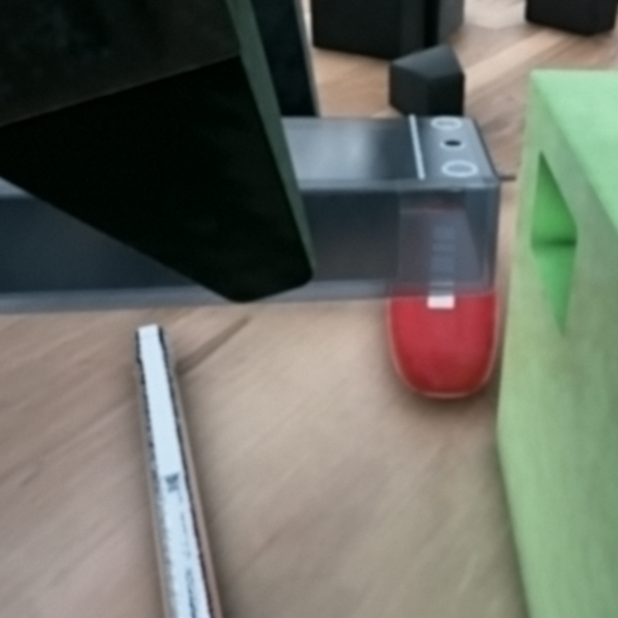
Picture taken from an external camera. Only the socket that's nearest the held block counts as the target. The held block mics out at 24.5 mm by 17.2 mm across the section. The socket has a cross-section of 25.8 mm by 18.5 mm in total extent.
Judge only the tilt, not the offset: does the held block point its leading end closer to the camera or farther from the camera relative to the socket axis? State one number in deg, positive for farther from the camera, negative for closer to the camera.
0.4
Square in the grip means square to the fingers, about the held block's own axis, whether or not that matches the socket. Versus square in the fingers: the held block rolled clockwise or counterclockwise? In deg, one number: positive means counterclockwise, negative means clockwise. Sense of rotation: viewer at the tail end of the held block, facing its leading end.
5.6
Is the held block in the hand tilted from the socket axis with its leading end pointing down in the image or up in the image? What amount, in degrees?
Up, 0.6°
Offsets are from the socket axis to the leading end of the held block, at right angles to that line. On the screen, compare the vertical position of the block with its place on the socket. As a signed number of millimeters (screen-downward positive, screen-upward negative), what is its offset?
-6 mm
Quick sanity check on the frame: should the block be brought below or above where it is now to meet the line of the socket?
Below
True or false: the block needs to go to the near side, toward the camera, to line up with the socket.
False
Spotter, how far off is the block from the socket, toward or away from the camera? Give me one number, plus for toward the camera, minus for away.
+5 mm
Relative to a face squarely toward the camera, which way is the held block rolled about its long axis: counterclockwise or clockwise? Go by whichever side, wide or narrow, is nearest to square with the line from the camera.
Clockwise
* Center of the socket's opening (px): [550, 238]
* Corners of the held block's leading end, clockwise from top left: [477, 115], [503, 180], [496, 298], [472, 214]
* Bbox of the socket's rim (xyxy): [529, 146, 578, 342]
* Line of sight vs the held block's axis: 81.3°
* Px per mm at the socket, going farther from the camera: 1.5
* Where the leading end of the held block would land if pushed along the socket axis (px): [557, 199]
